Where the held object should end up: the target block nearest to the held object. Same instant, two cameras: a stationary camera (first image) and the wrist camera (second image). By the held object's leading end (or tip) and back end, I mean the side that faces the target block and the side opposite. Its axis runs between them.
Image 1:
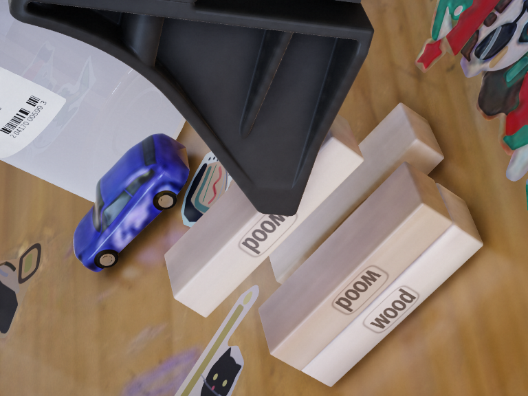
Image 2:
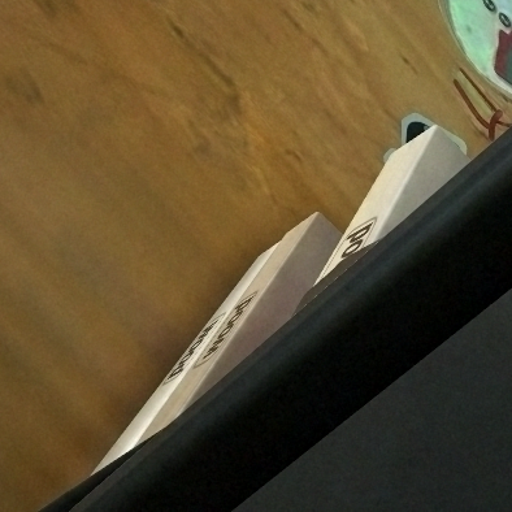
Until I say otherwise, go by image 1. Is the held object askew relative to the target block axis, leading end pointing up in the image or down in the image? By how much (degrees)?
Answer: 2 deg down
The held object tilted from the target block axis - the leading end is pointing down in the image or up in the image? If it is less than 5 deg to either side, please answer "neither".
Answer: neither
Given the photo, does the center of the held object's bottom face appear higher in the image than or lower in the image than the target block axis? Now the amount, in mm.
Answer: 0.4 mm higher
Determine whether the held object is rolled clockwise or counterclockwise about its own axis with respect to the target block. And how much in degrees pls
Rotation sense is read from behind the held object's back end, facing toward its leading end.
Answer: 2 deg counterclockwise
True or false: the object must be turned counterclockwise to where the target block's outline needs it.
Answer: False
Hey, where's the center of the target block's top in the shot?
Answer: (336, 257)
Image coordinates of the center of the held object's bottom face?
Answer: (277, 220)
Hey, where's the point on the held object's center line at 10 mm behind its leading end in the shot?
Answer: (254, 204)
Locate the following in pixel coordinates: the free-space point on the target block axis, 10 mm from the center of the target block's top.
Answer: (314, 244)
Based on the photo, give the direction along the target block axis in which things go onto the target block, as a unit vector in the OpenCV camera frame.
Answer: [0.74, 0.46, 0.49]
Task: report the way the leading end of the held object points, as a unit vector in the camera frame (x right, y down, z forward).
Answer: [0.72, 0.49, 0.49]
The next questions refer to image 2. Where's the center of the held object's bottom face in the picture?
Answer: (365, 317)
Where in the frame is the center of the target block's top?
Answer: (286, 356)
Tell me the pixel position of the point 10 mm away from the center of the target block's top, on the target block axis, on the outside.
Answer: (313, 342)
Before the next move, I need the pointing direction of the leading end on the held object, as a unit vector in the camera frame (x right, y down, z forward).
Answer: [-0.62, 0.35, 0.70]
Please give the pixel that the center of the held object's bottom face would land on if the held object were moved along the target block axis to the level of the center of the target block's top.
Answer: (286, 358)
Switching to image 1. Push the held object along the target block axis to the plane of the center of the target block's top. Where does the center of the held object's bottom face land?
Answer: (337, 256)
